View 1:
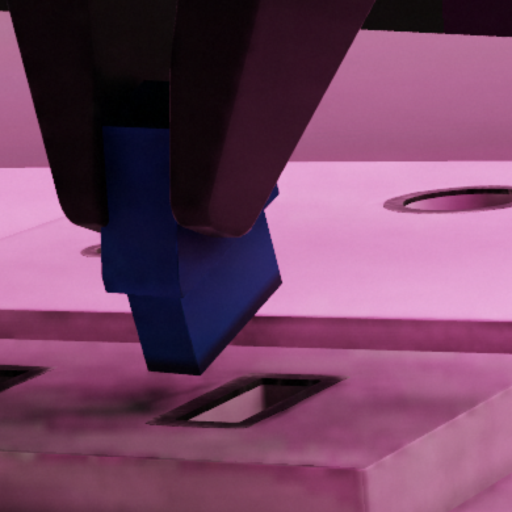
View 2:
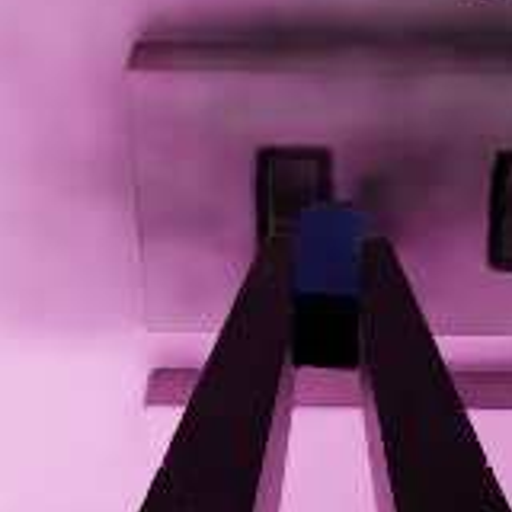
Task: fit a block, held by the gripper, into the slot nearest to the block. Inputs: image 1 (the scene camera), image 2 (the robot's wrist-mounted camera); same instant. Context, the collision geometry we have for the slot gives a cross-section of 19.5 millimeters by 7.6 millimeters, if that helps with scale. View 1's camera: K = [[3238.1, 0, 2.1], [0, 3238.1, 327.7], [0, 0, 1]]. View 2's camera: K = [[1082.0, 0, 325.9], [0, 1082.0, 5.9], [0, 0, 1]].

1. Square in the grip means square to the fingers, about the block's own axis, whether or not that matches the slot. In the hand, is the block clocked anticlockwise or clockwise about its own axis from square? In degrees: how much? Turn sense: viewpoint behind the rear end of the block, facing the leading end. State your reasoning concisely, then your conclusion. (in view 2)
Across its leading end, its midline runs from (307, 258) to (350, 262)
Square in the fingers, that would run from (307, 260) to (350, 260)
So it's rolled about 5° clockwise
Answer: 5° clockwise

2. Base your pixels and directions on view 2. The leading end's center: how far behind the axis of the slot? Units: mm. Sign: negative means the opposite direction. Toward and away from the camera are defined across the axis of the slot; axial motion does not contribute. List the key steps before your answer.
View 2: leading end at (328, 260), slot at (293, 210)
View 1: leading end at (216, 326), slot at (250, 399)
Let g be the gap along the axis, d the offset away from view 2's camera, and s the offset to the right in view 2
s ≈ 5.5 mm
In view 2 it looks 7.0 mm out along the axis: 0.6 g + 0.8 d - 0.02 s = 7.0
In view 1 it looks 8.0 mm out along the axis: 0.98 g + 0.19 d + 0.11 s = 8.0
Solving: g = 6.8 mm, d = 3.8 mm
Answer: 3.8

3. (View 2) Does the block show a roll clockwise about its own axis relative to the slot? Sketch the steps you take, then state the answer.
Across its leading end, its midline runs from (307, 258) to (350, 262)
Matched to the slot, that would run from (307, 260) to (350, 260)
So it's rolled about 4° clockwise
Answer: Yes

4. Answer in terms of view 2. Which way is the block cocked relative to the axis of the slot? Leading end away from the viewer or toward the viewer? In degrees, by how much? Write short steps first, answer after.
If it were straight, the block would be seen about 39° from end-on
It's seen about 19° from end-on
Its rear end leans 39 - 19 = 20° toward the viewer, so its leading end points away from the viewer
Answer: 20° away

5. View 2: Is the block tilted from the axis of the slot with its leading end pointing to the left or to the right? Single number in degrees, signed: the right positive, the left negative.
1

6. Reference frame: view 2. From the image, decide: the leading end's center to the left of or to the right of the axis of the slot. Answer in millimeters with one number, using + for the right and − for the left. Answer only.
5.5
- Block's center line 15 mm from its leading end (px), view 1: (183, 202)
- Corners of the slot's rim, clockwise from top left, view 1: (172, 420), (260, 377), (324, 380), (238, 423)
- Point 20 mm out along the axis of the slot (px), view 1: (235, 209)
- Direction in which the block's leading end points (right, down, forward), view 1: [0.25, 0.85, 0.47]
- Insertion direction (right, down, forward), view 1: [0.09, 0.98, 0.19]
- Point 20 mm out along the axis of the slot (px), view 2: (288, 299)
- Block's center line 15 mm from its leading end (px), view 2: (327, 297)
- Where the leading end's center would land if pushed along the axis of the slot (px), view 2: (329, 231)
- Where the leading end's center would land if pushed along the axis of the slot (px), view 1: (221, 389)
